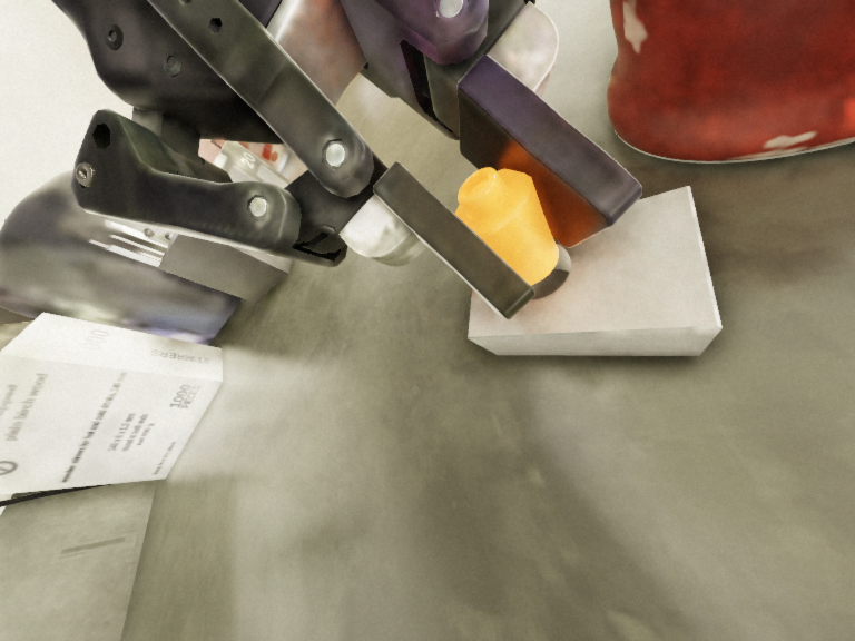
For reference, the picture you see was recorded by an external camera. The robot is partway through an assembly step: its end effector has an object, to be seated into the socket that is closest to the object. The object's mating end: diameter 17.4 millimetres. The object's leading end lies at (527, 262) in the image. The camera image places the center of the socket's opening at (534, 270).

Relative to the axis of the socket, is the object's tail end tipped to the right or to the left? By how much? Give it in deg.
left, 1 degree

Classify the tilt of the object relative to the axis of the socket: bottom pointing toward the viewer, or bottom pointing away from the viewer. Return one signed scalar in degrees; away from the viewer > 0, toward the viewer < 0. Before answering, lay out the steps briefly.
Bottom at (527, 262)
20 mm back along its center line: (493, 212)
If it were straight, that would be at (498, 216)
The difference has a component of 6.3 px away from the viewer
At about 3.16 px/mm, that's 6.3 / 3.16 = 2.0 mm
Its tail end leans asin(2.0 / 20) = 6° that way, so its bottom points toward the viewer
Answer: -6
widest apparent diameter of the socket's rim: 71 px
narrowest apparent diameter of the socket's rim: 54 px
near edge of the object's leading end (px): (540, 281)
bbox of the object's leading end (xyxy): [501, 237, 558, 287]
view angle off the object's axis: 41 degrees
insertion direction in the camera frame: [0.61, 0.32, 0.73]
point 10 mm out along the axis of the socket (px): (522, 252)
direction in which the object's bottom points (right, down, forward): [0.64, 0.39, 0.66]
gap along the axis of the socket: 4.8 mm
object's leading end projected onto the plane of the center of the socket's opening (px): (533, 270)
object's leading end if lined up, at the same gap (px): (529, 262)
